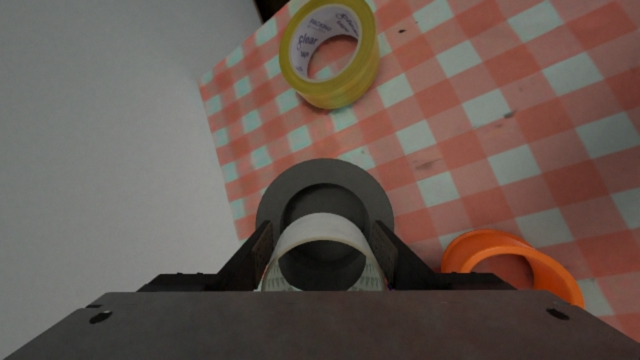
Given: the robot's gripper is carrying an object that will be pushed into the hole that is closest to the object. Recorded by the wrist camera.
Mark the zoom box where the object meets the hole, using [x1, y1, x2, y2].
[220, 120, 450, 350]
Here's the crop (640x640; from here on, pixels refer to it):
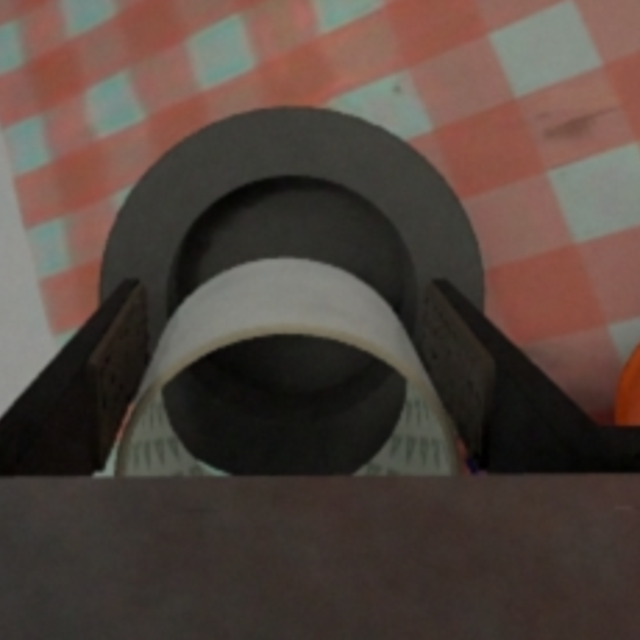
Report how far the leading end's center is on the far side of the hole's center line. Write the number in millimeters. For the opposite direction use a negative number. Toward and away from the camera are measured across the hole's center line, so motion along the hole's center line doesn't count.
+20.4
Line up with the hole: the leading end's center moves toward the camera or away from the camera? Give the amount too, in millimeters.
toward, 20.4 mm
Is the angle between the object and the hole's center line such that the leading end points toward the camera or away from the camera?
toward
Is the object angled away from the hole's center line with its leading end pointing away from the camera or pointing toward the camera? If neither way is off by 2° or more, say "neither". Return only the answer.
toward
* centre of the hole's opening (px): x=292, y=300
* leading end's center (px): x=284, y=383
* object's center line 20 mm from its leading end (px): x=285, y=423
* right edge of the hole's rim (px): x=418, y=293
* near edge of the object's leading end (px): x=276, y=258
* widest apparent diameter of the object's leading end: 262 px
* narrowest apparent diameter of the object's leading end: 241 px
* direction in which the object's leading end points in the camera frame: [-0.01, -0.17, 0.99]
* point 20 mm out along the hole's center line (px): x=294, y=322
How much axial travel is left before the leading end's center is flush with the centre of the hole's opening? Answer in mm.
Unclear at this size: probably 5 to 25 mm. A closer look would settle it.
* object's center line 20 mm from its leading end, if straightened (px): x=285, y=417
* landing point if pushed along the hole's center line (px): x=283, y=361
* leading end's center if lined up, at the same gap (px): x=293, y=318
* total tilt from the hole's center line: 5°
